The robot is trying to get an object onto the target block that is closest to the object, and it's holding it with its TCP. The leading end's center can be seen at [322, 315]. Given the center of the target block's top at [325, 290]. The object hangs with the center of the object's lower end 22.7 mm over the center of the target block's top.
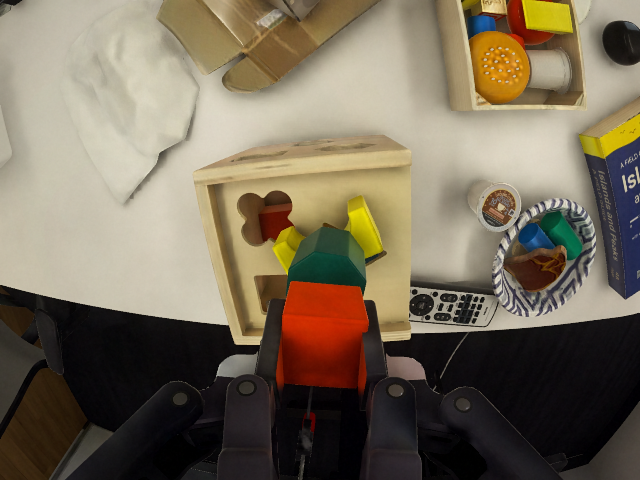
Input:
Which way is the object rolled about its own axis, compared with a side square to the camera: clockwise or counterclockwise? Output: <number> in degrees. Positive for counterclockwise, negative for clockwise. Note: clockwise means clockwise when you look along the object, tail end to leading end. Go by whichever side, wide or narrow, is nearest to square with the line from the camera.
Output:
-4
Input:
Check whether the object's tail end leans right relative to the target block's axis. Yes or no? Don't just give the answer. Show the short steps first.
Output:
Leading end at [322, 315]
20 mm back along its center line: [322, 341]
If it were straight, that would be at [318, 346]
The difference has a component of 3.0 px right
At about 2.72 px/mm, that's 3.0 / 2.72 = 1.1 mm
Its tail end leans asin(1.1 / 20) = 3° that way, so its leading end points left
So: Yes
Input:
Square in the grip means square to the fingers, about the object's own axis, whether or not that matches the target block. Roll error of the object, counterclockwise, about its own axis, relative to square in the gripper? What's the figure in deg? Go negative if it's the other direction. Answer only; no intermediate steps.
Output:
-4
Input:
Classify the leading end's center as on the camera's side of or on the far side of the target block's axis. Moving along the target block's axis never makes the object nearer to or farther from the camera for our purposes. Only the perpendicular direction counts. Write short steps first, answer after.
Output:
Leading end at [322, 315], target block at [325, 290]
Gap along the axis ≈ 22.7 mm
Pushed straight on, it lands at [326, 288]
Its miss has a component of 2.1 px towards the camera
Scale that way ≈ 1.78 px/mm
Offset = 2.1 / 1.78 = 1.2 mm
So: Camera's side
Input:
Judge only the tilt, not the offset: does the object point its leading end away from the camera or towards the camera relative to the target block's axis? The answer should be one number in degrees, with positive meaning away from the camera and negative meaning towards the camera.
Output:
6
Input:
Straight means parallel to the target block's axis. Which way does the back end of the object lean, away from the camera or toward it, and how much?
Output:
Toward the camera, 6 degrees.
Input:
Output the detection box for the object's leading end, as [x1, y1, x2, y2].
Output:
[287, 279, 361, 346]
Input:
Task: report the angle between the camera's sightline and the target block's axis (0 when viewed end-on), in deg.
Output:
31°
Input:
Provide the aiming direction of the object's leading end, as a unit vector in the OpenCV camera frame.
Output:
[0.01, -0.27, 0.96]
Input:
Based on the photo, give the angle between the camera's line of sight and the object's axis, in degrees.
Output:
29°
